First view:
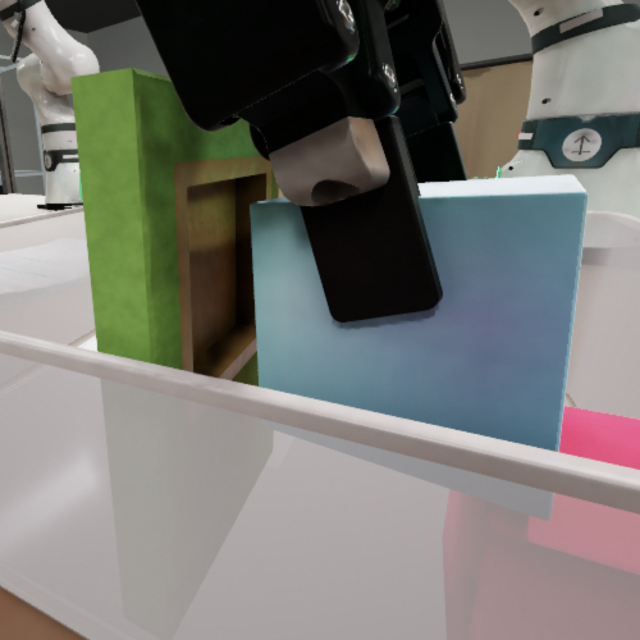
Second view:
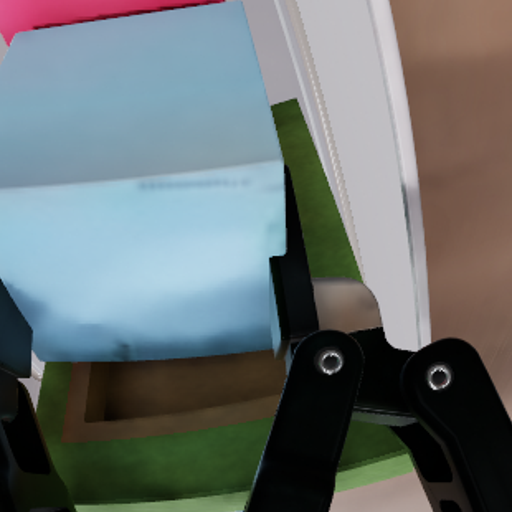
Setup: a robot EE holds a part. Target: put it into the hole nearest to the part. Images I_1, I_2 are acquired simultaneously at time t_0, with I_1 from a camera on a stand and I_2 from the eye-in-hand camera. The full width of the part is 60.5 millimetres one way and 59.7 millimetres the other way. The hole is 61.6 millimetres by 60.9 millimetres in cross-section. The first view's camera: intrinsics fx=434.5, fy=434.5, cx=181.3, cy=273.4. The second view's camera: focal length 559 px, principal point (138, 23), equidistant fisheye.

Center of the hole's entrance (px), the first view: (234, 274)
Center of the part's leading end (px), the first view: (303, 292)
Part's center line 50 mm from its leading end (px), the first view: (503, 314)
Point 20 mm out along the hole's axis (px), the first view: (295, 280)
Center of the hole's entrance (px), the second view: (191, 319)
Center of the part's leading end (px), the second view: (161, 264)
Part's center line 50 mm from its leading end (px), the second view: (125, 122)
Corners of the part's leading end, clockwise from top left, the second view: (71, 197), (259, 177), (286, 348), (38, 362)
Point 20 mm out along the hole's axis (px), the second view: (169, 278)
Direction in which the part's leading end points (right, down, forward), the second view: [0.18, 0.88, 0.44]
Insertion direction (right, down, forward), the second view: [0.35, 0.87, 0.36]
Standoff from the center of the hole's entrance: 22 mm
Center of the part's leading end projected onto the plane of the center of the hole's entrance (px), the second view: (186, 310)
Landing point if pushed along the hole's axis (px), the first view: (236, 284)

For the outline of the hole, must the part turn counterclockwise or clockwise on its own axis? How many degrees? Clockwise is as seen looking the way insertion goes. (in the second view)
Counterclockwise, 1°

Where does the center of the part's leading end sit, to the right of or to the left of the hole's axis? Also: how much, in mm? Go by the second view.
0 mm

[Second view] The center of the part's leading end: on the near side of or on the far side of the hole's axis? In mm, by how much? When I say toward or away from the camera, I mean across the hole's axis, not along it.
Far side, 4 mm

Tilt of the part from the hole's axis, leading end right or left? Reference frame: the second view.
Left

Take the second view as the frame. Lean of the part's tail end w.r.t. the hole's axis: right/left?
Right

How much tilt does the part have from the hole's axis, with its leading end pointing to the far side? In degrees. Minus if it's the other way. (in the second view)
+7

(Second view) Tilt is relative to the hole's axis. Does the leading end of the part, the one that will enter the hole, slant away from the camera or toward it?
away
